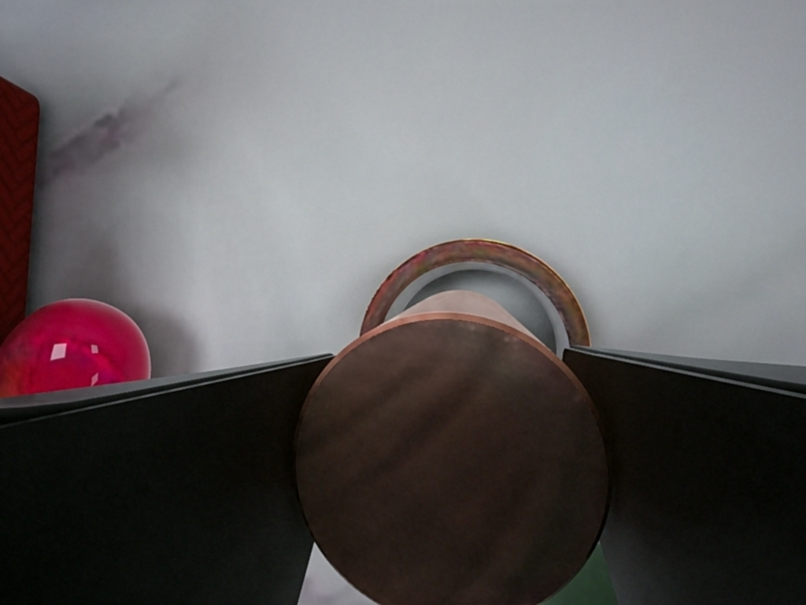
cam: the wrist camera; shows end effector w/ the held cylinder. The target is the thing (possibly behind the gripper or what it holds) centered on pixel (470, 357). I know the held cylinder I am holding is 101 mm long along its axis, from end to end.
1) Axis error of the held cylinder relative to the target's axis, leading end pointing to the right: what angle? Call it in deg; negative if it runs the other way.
-1
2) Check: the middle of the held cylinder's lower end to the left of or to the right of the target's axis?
Left
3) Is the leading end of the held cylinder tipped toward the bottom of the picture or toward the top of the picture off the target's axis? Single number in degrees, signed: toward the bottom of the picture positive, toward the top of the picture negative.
-4
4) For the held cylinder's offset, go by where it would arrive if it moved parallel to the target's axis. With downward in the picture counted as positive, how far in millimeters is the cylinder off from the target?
-4 mm
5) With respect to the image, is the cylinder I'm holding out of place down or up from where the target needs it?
up
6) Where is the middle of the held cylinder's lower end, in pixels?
(458, 353)
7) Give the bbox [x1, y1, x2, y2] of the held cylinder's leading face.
[396, 290, 523, 415]
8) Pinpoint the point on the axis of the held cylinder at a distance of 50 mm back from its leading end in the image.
(453, 385)
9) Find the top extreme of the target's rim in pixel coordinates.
(470, 260)
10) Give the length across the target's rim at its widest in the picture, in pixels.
194 px
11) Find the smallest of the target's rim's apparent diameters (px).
188 px
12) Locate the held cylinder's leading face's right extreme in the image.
(523, 353)
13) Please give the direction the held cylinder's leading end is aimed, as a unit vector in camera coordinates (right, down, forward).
[0.14, -0.05, 0.99]
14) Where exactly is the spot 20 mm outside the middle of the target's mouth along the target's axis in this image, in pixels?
(469, 362)
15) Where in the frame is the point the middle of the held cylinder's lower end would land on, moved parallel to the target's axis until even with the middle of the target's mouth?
(461, 346)
